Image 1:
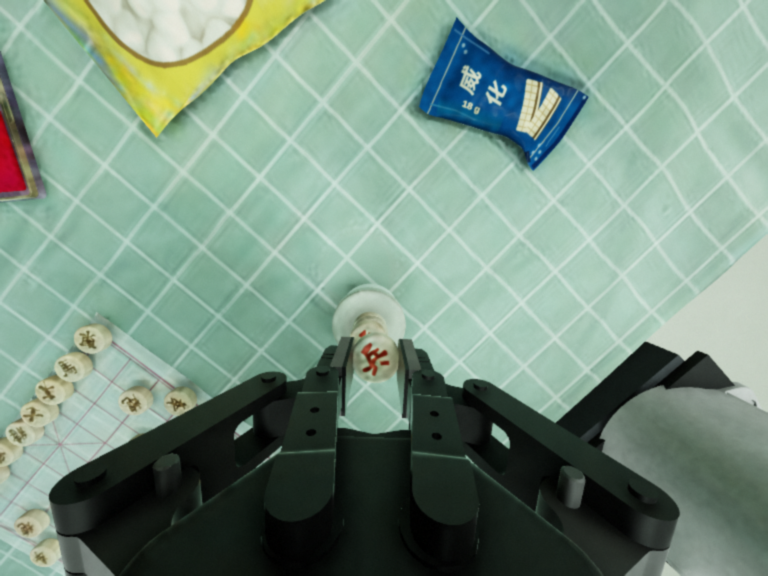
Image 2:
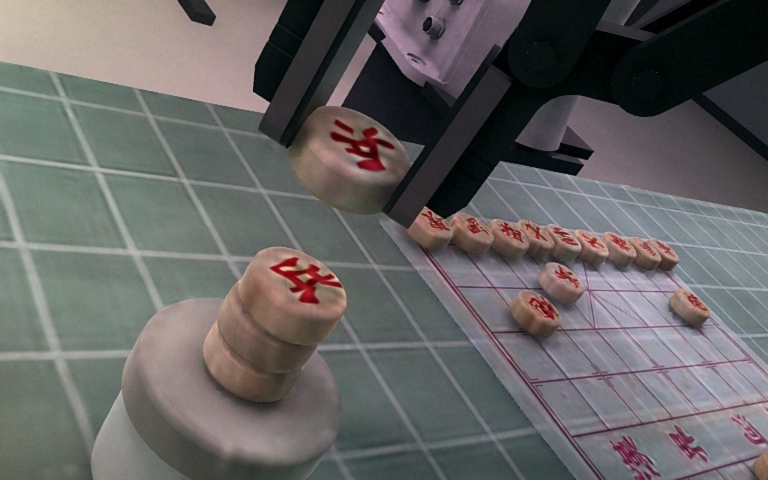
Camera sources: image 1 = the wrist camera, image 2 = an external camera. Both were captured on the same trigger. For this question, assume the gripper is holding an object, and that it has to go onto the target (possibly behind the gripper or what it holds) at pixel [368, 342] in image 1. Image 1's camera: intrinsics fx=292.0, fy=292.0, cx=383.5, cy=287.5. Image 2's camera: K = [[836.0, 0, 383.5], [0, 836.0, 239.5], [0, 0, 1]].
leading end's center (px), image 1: (375, 354)
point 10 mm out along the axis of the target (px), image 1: (368, 348)
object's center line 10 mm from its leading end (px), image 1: (375, 360)
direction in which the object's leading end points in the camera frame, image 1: [-0.03, -0.05, 1.00]
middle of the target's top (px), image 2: (302, 279)
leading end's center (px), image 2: (339, 176)
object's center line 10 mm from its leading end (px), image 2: (360, 141)
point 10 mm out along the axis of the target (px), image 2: (322, 248)
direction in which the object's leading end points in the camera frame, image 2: [-0.46, 0.68, 0.57]
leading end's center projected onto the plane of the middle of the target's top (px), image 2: (278, 277)
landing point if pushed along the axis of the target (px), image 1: (375, 335)
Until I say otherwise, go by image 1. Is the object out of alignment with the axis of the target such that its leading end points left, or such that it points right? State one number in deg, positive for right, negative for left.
0
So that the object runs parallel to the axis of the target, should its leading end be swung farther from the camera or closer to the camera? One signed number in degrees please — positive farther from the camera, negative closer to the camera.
-8
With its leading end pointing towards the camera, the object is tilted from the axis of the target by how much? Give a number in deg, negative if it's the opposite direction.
-8
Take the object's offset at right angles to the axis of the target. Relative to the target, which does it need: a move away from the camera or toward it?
away
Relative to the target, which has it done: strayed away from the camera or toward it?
toward
